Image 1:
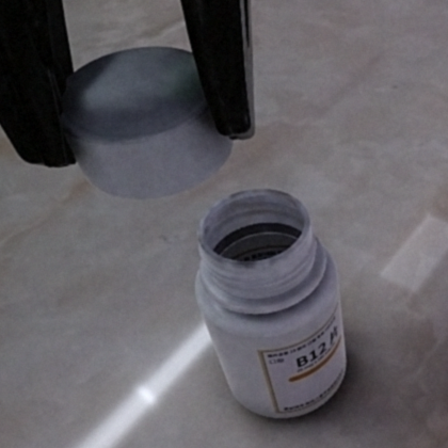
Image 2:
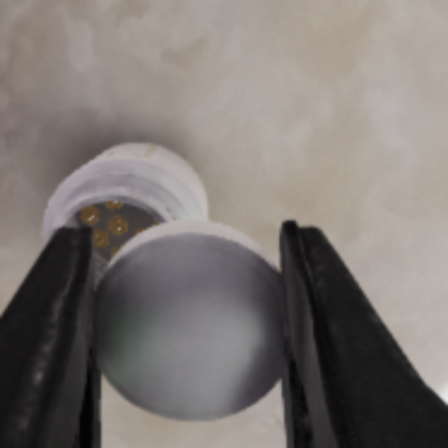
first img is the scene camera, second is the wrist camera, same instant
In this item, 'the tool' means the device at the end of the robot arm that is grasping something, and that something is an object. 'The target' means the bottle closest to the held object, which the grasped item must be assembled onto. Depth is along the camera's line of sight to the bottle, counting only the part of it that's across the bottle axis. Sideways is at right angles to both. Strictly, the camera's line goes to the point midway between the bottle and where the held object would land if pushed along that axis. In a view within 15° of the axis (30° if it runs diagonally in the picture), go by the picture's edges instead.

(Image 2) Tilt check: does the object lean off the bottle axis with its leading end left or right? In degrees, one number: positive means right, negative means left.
0.1
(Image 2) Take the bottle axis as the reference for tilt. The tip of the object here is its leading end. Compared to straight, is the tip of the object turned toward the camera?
No
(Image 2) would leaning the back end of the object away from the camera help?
yes
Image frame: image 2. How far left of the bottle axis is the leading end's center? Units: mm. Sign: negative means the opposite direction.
-14.5
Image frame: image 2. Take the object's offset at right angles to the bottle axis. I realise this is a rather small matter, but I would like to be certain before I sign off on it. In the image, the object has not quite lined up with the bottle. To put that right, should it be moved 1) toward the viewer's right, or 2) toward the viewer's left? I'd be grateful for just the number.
2
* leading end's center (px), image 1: (159, 147)
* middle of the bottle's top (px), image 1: (254, 224)
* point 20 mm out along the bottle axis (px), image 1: (236, 148)
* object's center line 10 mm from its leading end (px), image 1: (141, 102)
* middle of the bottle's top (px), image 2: (113, 259)
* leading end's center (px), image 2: (192, 308)
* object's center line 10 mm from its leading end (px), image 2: (192, 326)
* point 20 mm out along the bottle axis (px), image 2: (98, 289)
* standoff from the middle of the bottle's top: 20.7 mm
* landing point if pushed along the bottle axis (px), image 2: (193, 274)
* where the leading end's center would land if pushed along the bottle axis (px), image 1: (187, 226)
